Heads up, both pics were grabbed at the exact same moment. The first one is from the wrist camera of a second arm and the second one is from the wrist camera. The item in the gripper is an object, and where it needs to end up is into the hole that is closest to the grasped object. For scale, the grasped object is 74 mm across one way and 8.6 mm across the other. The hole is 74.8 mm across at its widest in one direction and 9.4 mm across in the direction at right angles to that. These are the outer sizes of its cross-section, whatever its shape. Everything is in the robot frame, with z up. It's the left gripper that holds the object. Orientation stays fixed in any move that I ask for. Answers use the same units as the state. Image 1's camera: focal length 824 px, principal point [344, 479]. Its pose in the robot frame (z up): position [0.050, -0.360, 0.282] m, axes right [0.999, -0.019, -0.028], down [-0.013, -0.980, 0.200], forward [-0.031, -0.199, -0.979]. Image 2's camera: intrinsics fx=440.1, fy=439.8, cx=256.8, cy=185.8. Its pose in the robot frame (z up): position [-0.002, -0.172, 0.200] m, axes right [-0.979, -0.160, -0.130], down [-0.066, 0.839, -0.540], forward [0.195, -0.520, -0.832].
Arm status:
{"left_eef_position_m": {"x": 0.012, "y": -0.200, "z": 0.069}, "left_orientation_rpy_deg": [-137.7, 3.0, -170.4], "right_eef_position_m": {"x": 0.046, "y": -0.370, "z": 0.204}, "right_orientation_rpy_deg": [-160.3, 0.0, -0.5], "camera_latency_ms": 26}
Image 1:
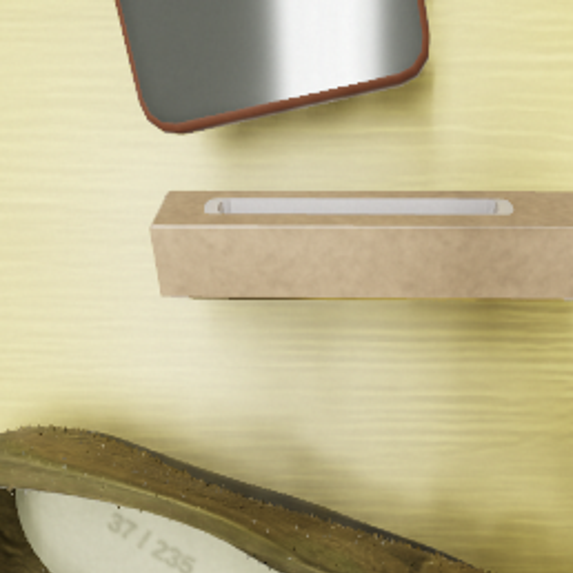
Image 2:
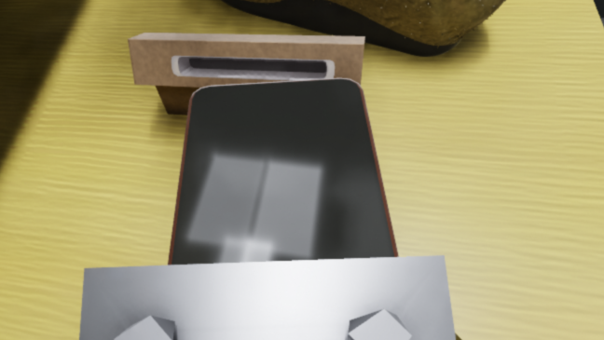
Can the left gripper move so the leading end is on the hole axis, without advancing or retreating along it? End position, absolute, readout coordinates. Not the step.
{"x": 0.029, "y": -0.201, "z": 0.071}
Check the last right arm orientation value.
[-160.3, 0.0, -0.5]
